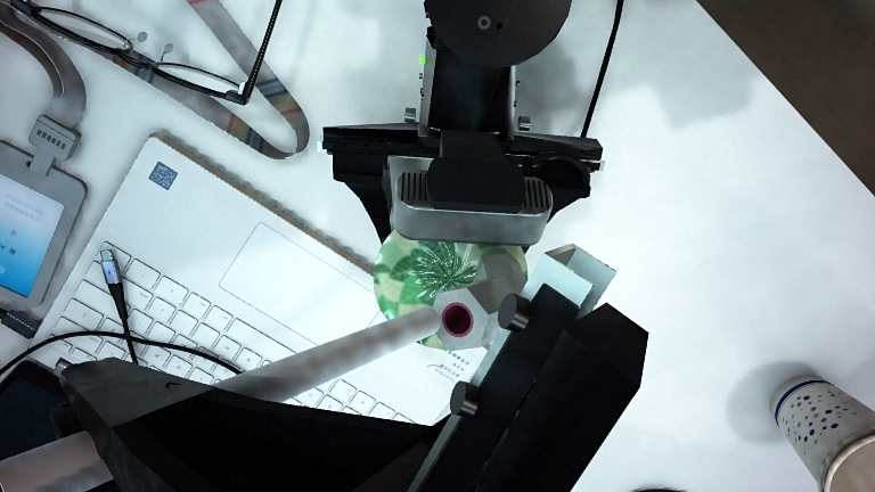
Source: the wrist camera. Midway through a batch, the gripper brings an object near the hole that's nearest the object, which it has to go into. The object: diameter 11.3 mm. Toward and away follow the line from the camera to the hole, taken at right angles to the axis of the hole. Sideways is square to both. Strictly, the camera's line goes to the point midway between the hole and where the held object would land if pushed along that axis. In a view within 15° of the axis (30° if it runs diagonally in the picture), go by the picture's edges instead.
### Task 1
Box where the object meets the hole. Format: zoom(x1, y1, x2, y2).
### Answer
zoom(360, 250, 500, 390)
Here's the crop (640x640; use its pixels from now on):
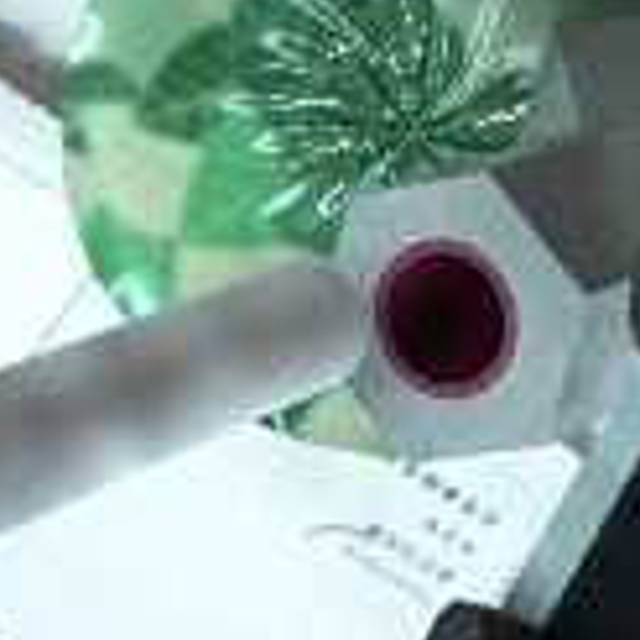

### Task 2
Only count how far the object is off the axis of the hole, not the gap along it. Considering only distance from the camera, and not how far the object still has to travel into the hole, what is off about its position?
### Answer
It is too close to the camera

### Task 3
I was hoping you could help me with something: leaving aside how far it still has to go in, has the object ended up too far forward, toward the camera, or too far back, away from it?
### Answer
forward

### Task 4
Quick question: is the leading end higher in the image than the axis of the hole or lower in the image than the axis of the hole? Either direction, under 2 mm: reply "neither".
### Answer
Higher

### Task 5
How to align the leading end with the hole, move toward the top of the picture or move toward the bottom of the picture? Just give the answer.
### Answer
Down

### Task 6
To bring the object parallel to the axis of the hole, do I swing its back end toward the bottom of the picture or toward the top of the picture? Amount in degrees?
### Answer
Up, 1 deg
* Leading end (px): (309, 323)
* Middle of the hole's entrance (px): (444, 319)
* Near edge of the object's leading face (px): (361, 303)
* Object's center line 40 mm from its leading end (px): (43, 433)
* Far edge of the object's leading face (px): (259, 343)
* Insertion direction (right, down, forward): [0.48, -0.07, 0.87]
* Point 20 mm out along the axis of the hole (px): (345, 359)
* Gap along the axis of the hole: 28.2 mm
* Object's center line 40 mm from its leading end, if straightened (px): (45, 420)
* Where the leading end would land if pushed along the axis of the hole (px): (454, 270)
